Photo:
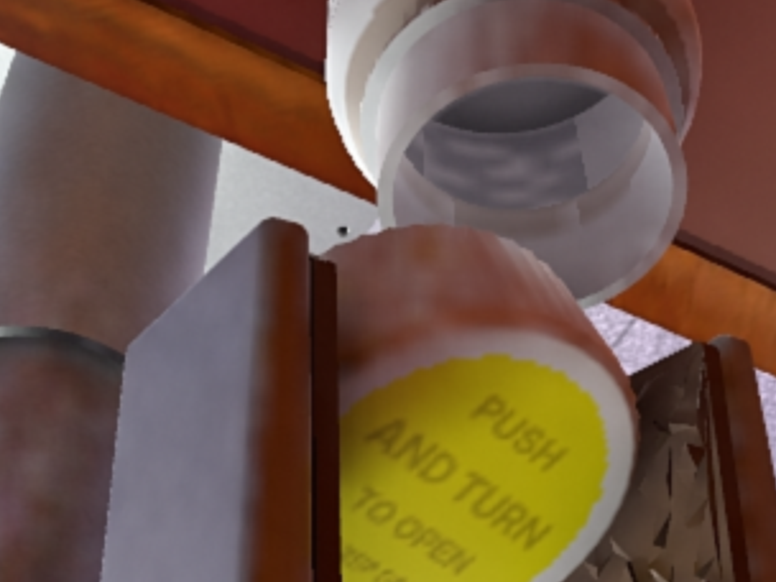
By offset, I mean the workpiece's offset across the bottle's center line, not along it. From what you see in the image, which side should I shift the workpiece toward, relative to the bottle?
The right
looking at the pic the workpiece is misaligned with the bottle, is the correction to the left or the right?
to the right
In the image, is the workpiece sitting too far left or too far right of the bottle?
Left
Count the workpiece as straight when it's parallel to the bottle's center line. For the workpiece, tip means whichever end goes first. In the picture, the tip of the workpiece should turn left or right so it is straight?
right
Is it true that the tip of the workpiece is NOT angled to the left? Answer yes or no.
no
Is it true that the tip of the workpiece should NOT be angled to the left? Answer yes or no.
yes
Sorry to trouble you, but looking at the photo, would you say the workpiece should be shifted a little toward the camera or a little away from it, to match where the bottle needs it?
toward
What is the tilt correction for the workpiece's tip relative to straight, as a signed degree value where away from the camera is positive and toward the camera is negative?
-3°
